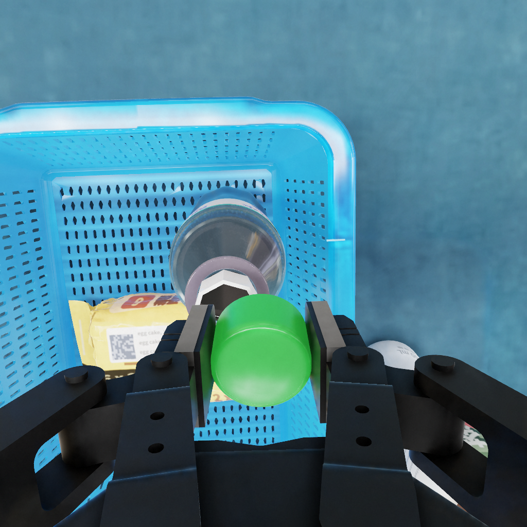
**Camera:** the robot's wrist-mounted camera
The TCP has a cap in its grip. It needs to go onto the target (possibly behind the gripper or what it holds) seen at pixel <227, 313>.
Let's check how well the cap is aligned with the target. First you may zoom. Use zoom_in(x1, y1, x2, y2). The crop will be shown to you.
zoom_in(100, 190, 340, 430)
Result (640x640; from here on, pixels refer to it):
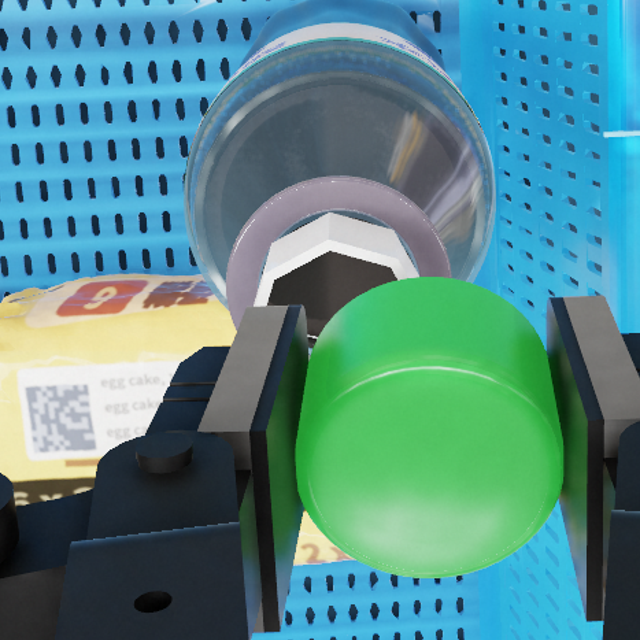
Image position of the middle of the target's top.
(338, 329)
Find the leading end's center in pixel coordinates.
(428, 385)
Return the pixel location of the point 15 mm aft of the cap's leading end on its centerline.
(429, 455)
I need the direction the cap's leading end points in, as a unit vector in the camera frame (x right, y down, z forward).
[-0.01, -0.40, 0.92]
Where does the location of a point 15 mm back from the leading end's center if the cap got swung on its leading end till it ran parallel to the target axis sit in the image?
(437, 433)
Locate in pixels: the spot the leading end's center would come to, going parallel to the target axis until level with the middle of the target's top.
(421, 343)
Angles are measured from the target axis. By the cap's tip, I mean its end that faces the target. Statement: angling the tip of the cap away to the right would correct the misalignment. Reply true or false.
false
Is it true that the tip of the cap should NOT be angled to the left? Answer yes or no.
no
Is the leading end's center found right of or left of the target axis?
Right
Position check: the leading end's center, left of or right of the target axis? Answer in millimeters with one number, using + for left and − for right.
-11
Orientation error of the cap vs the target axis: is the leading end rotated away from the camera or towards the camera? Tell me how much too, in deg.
Towards, 10.8 degrees
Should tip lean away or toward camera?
away
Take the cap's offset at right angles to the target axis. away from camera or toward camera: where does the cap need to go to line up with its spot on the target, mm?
toward camera, 3 mm
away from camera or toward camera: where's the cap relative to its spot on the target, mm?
away from camera, 3 mm
